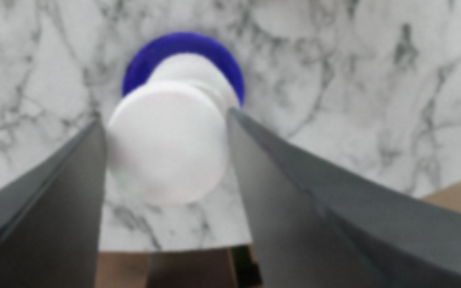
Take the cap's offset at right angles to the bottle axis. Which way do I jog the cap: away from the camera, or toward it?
away
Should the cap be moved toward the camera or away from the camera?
away from the camera
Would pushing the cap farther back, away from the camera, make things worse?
No
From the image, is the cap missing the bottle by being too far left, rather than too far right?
Yes
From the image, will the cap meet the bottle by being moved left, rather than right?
No
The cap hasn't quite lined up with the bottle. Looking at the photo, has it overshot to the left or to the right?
It has overshot to the left.
